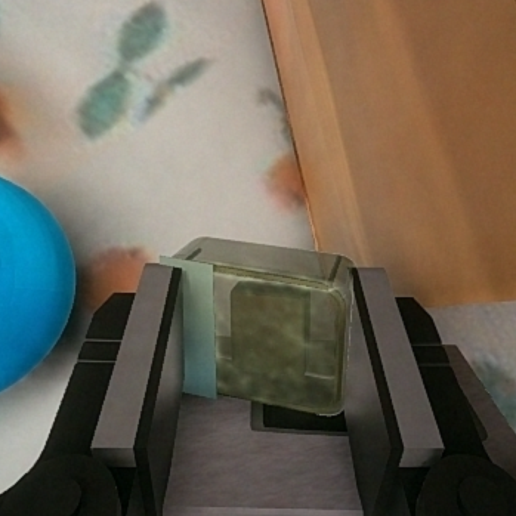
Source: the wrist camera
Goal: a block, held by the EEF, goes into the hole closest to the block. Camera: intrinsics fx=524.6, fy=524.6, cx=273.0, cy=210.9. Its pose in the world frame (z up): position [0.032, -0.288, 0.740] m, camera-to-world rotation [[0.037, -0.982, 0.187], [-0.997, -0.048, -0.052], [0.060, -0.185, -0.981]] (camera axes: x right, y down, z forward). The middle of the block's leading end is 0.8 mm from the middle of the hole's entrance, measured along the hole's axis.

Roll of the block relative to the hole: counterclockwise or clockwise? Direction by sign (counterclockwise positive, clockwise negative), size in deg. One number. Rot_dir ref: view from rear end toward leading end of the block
-16

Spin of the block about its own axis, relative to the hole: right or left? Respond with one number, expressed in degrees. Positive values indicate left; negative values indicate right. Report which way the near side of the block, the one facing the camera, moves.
16

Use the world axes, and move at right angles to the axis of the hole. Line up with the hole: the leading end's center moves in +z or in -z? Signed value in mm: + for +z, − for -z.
1

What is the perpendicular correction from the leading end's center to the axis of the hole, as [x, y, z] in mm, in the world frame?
[-0.4, -20.2, 0.7]

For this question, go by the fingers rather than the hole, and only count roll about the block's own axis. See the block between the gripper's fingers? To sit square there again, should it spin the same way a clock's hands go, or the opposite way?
It should spin the opposite way to a clock's hands, by 16°.

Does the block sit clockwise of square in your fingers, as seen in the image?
Yes

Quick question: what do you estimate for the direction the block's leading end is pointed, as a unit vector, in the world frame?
[-0.88, -0.04, -0.47]

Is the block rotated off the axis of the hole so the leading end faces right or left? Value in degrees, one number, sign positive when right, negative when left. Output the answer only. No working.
2

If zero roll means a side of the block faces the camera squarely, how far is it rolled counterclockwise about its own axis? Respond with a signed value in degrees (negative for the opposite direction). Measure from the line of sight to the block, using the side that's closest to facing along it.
-15
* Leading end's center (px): [258, 389]
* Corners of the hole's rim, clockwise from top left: [262, 365], [441, 372], [478, 437], [263, 431]
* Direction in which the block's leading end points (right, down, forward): [-0.02, 0.95, 0.30]
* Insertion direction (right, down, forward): [-0.06, 0.95, 0.29]
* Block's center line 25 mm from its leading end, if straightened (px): [266, 272]
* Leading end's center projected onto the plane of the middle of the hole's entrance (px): [258, 393]
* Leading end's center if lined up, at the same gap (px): [361, 395]
